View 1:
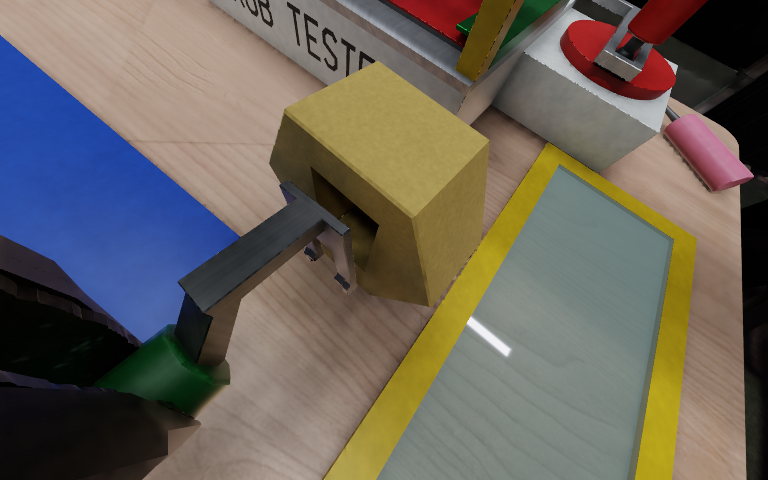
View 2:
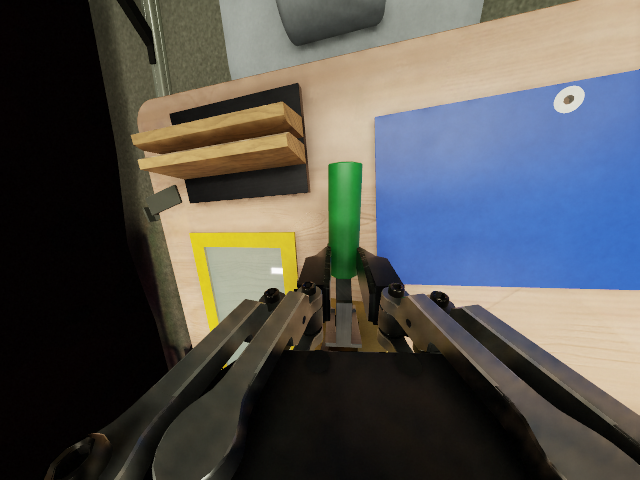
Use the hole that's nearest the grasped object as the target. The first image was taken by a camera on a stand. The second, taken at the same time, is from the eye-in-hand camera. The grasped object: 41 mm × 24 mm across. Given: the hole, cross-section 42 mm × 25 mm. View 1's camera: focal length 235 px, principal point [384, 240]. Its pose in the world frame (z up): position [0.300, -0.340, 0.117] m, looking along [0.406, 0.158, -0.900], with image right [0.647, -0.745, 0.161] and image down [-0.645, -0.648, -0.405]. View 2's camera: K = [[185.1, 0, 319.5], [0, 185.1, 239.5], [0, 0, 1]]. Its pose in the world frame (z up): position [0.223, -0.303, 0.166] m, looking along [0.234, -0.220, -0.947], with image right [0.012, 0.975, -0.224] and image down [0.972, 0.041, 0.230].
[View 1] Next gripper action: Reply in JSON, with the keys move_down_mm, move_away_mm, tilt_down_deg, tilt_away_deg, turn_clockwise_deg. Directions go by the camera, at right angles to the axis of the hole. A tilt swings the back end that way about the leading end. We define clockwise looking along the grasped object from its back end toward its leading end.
{"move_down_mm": 0.0, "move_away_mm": -0.2, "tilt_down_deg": 1, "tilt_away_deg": 1, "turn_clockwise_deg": 9}
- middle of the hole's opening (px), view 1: [343, 230]
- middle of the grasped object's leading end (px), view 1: [328, 242]
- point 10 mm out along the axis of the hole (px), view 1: [321, 249]
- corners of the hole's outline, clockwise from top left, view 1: [310, 165], [379, 225], [364, 271], [322, 233]
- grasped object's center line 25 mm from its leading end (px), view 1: [263, 298]
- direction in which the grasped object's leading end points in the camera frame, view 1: [0.64, -0.63, 0.43]
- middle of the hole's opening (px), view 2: [341, 333]
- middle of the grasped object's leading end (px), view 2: [342, 325]
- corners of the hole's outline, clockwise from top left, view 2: [330, 314], [358, 318], [357, 358], [319, 352]
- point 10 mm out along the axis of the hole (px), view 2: [341, 321]
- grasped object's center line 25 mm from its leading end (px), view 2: [342, 296]
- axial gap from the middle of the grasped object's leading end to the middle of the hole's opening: 6.5 mm
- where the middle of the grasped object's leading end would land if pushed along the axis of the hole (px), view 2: [341, 332]
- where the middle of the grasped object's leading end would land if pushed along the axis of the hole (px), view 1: [342, 230]
